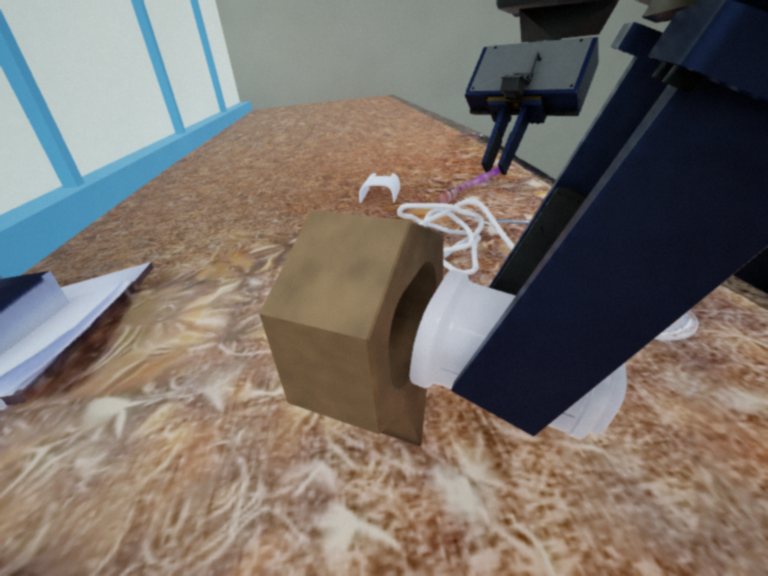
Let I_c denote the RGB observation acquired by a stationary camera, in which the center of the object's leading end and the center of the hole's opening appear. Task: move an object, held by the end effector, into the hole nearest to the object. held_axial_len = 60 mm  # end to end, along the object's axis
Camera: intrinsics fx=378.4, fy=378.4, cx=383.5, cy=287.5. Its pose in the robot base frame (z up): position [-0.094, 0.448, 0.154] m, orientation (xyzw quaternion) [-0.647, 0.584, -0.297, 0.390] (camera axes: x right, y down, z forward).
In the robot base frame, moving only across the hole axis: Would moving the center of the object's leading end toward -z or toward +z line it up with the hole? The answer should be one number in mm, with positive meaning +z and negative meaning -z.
+1.6

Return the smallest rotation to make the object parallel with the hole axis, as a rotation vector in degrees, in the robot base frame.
[-8, 2, 0]

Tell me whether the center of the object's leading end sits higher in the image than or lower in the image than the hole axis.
Higher

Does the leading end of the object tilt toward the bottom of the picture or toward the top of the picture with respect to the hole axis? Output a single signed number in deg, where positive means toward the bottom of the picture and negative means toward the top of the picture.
-7

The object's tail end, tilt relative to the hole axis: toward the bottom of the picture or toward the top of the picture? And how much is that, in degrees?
Down, 7°

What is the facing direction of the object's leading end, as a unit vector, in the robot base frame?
[0.29, 0.95, 0.15]

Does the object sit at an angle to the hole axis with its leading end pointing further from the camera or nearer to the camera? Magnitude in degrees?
Nearer, 5°

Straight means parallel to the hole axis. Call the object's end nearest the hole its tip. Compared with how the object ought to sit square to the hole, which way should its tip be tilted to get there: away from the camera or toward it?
Away from the camera

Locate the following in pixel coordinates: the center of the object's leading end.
(432,324)

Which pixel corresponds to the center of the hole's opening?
(415,323)

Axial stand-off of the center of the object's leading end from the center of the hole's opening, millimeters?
5.0 mm

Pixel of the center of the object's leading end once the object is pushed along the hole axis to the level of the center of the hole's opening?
(419,321)
